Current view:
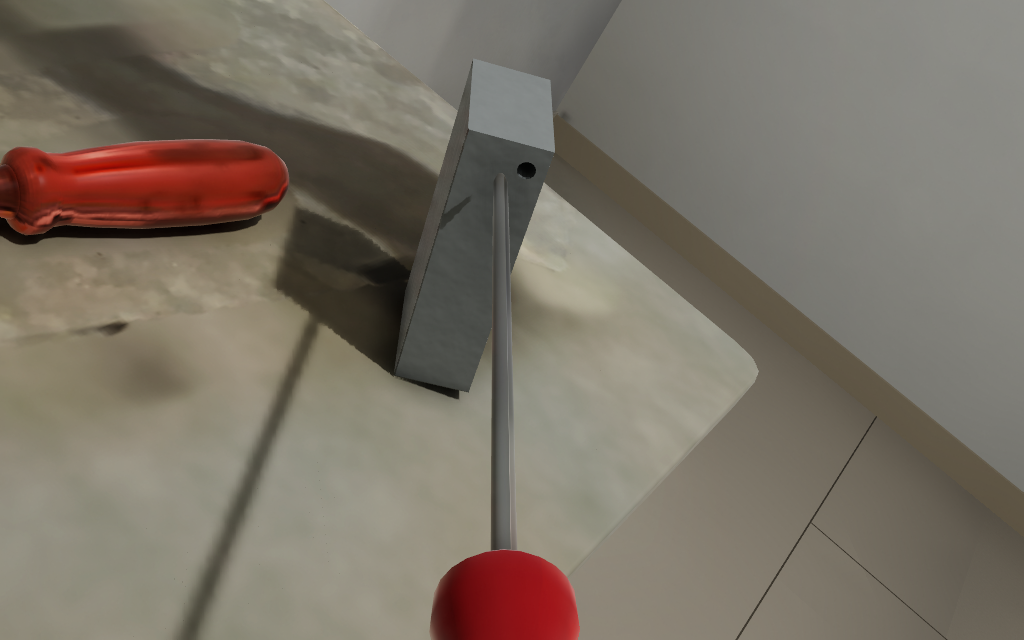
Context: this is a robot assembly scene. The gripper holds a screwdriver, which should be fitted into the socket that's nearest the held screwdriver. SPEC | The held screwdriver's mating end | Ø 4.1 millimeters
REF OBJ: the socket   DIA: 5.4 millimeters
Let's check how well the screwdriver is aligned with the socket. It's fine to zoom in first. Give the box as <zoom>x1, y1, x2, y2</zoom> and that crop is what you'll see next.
<zoom>430, 110, 560, 240</zoom>
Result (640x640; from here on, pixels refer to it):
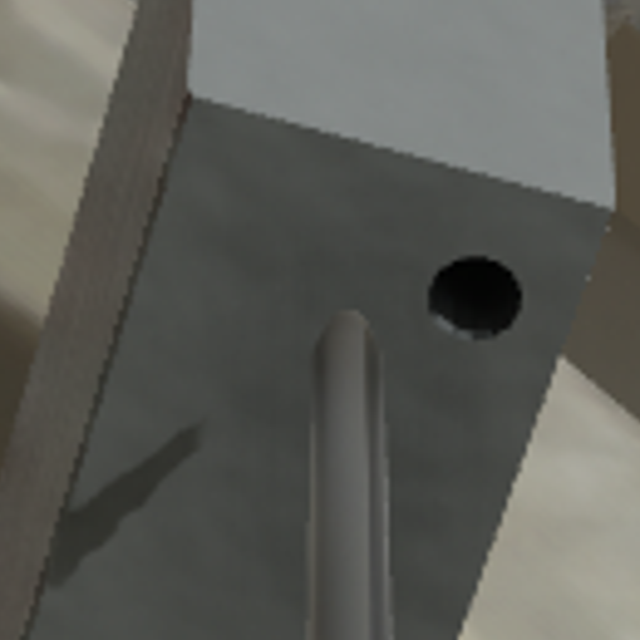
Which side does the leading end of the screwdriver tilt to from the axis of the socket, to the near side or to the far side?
far side
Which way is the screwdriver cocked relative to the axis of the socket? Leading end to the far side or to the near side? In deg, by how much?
7° to the far side
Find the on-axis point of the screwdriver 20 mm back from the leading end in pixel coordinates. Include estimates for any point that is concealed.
(347,457)
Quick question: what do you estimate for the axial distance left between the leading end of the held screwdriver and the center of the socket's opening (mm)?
3.1
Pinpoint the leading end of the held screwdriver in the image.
(346,317)
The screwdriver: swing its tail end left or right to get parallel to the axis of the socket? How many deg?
1° left
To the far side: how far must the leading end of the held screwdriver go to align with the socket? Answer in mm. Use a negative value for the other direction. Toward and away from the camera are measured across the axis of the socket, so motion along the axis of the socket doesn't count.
0.5
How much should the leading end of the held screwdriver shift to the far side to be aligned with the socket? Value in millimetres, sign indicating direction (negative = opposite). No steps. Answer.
0.5
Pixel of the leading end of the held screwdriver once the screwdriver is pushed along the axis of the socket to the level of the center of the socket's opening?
(347,291)
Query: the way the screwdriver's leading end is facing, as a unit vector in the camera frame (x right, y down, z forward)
[-0.01, -0.49, 0.87]
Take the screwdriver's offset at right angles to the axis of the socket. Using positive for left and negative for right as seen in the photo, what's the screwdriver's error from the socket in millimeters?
+7.3 mm
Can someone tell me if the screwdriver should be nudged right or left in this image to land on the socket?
It should be nudged right.
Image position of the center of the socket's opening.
(474,298)
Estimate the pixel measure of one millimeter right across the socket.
17.5
